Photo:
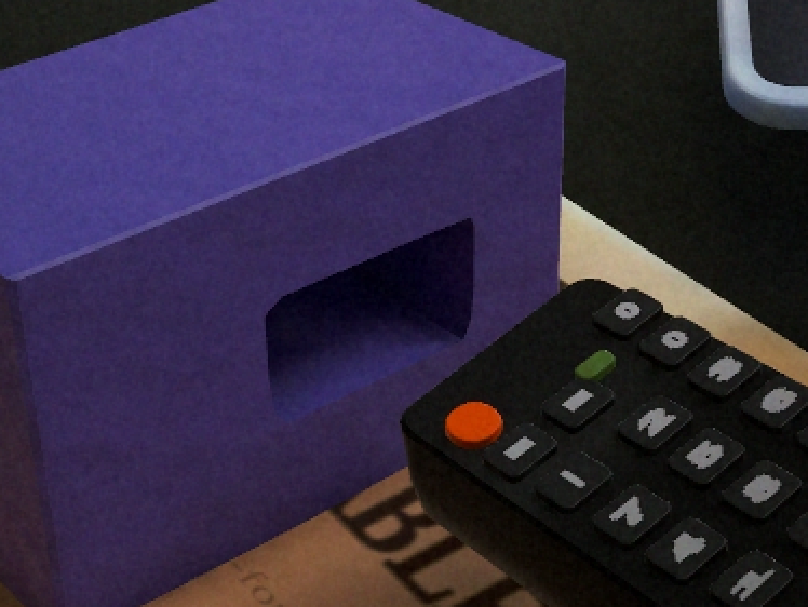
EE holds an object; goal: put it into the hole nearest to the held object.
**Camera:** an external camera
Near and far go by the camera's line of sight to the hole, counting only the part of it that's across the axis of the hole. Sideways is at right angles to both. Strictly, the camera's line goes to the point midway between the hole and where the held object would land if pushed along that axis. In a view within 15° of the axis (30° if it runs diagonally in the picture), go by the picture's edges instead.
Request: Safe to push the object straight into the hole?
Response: Not yet. Tilt the object's back end 4 degrees to the near side, pivoting on its leading end. Turn it 12 degrees clockwise, as seen from its back end. Shift the object 1.0 mm toward the bottom of the picture and 3.1 mm to the far side. Then push it straight in.
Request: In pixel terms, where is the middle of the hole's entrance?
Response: (374, 320)
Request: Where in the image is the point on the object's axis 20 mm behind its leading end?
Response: (603, 455)
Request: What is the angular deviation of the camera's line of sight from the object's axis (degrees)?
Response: 57
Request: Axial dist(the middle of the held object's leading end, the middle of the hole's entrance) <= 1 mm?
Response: no
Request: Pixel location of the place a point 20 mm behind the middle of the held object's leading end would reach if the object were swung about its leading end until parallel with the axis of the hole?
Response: (600, 450)
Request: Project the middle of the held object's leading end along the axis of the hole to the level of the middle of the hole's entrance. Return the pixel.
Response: (366, 307)
